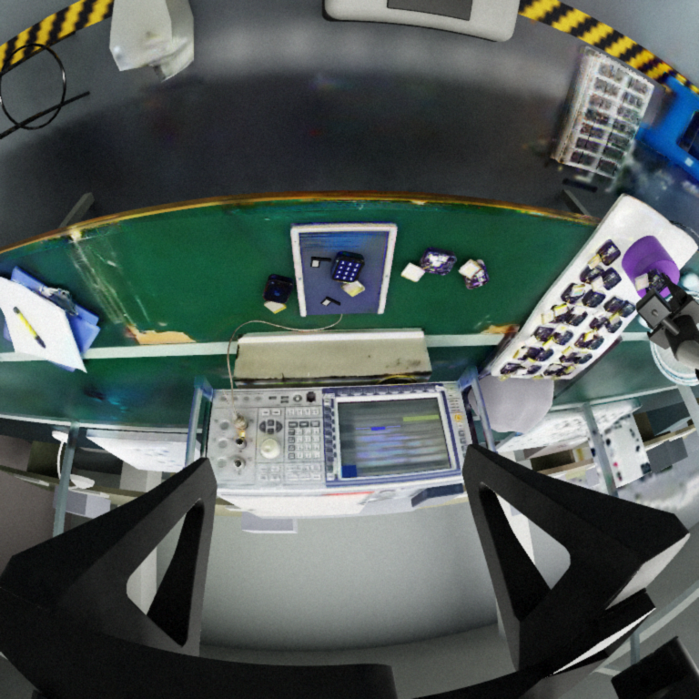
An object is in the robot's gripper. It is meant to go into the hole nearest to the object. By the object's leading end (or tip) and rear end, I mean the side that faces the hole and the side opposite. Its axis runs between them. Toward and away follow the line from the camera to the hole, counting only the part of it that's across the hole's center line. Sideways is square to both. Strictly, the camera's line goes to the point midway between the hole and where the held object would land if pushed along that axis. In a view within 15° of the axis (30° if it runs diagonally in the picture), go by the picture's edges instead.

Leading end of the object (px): (653, 279)
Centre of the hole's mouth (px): (658, 281)
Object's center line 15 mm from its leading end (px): (656, 285)
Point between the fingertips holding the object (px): (655, 281)
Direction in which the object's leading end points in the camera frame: [0.13, -0.80, 0.59]
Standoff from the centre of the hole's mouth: 2.1 mm
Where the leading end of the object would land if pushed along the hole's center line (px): (652, 278)
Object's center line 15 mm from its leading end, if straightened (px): (656, 284)
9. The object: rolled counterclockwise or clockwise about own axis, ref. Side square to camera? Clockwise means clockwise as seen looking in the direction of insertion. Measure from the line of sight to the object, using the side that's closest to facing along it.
Counterclockwise
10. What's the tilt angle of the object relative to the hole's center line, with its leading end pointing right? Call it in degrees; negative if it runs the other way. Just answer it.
-1
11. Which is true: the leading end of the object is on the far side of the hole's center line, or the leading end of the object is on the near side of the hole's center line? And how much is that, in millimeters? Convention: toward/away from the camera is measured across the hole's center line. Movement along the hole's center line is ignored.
Can't tell exactly from this view: somewhere between 24.0 mm to the near side and 12.0 mm to the near side. I'd look again from closer, or from another side.
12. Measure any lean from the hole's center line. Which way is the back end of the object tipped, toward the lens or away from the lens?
Away from the lens
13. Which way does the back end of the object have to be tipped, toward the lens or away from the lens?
Toward the lens
